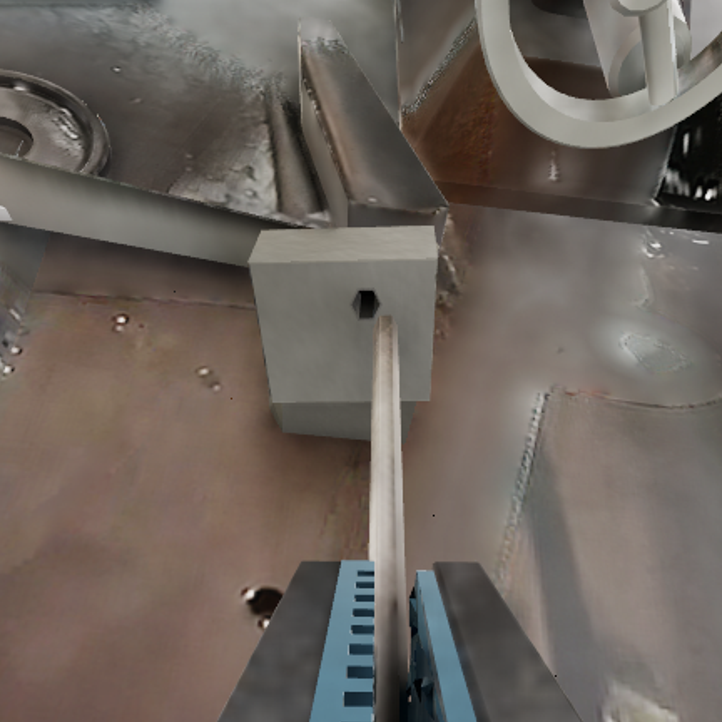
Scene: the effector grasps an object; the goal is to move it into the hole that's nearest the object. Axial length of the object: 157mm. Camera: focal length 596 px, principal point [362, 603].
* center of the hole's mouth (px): [365, 304]
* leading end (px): [385, 326]

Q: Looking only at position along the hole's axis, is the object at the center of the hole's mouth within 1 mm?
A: no
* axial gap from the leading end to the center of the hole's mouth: 13.5 mm
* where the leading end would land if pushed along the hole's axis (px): [386, 301]

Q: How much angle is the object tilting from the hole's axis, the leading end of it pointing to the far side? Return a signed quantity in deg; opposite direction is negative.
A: -1

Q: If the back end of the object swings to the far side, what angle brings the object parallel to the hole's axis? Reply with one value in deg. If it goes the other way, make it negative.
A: -1

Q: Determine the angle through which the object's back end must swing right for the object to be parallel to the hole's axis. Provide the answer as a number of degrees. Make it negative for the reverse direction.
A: -1
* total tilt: 2°
